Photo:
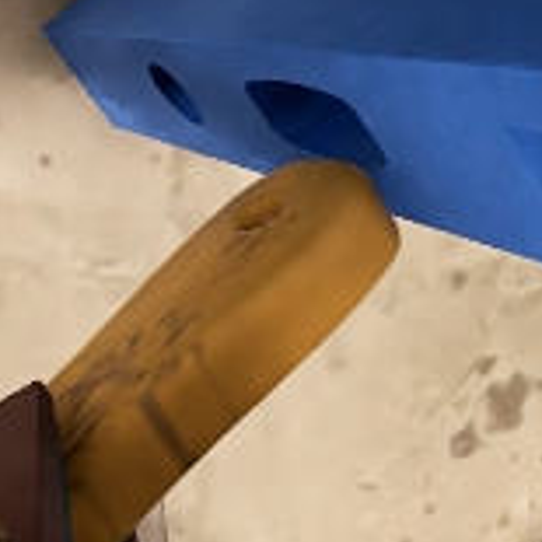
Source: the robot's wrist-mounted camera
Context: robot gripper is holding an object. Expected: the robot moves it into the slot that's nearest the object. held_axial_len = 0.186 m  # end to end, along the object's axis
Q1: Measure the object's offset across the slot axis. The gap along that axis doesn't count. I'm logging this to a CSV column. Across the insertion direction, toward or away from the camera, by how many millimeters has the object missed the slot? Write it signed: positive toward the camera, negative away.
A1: -4
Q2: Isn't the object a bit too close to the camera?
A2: No
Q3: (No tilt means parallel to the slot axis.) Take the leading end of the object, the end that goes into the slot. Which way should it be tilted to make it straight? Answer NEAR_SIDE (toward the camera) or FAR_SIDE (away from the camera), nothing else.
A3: NEAR_SIDE
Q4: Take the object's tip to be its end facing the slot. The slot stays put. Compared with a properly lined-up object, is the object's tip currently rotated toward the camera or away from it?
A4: The tip is rotated 15.8° away from the camera.
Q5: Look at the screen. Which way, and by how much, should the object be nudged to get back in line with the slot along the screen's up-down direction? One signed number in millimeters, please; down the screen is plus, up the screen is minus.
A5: -13 mm
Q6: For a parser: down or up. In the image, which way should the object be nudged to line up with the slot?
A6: up
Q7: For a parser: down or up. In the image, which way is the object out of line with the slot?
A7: down
